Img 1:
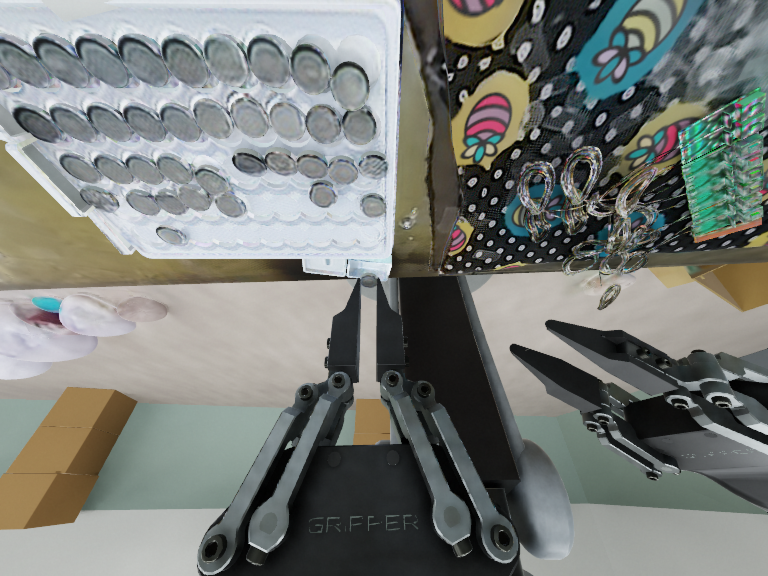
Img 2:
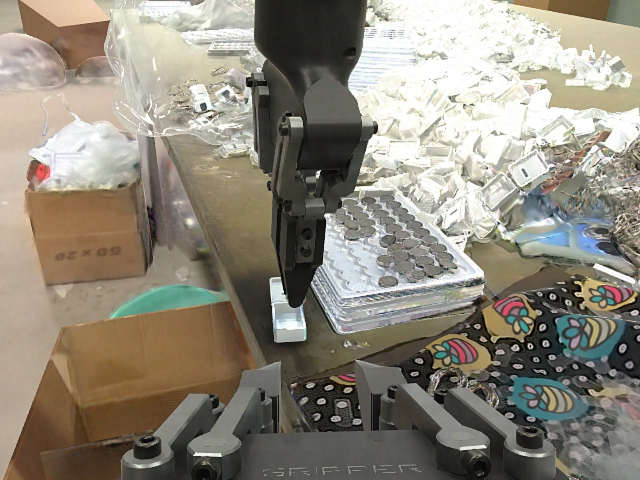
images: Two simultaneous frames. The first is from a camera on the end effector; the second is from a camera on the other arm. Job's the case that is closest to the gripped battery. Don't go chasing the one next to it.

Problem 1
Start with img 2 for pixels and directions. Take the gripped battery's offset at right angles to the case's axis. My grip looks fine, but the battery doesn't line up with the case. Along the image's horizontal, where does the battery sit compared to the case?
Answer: To the right of it.
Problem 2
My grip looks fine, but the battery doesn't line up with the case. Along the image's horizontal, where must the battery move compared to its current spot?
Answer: To the left of it.
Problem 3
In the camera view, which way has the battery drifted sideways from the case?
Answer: To the right
